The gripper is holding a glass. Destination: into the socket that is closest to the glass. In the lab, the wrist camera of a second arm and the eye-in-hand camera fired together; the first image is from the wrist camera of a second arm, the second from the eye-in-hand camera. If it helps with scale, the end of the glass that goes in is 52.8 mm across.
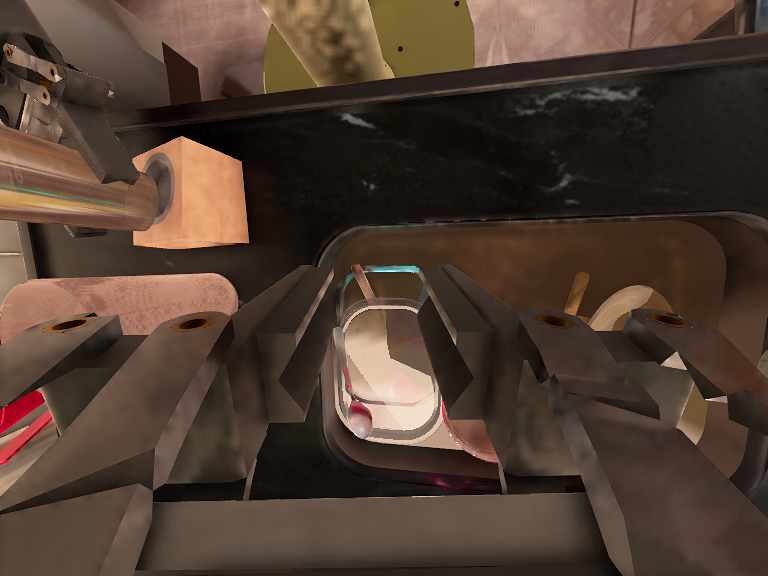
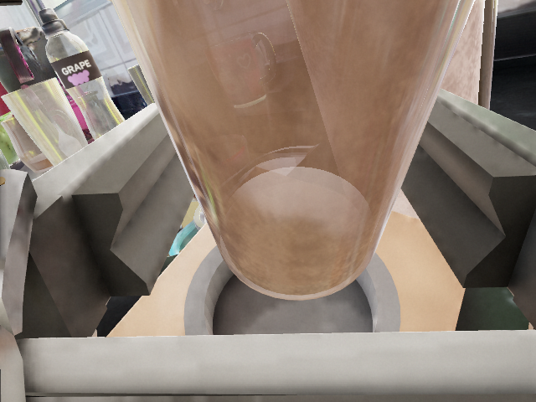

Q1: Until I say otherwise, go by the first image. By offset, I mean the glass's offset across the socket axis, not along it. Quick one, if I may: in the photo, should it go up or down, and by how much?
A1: Up, 15 mm
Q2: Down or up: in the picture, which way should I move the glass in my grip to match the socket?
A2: up
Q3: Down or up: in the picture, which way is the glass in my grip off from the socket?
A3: down
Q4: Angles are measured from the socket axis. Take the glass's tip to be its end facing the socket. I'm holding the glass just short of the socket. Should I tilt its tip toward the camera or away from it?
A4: Away from the camera.
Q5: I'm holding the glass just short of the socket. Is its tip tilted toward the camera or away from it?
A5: Toward the camera.
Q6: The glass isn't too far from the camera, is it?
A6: No, it isn't.
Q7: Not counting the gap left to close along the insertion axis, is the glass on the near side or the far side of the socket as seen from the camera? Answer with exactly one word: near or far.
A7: near
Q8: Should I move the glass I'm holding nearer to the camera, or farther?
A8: I should move it farther.
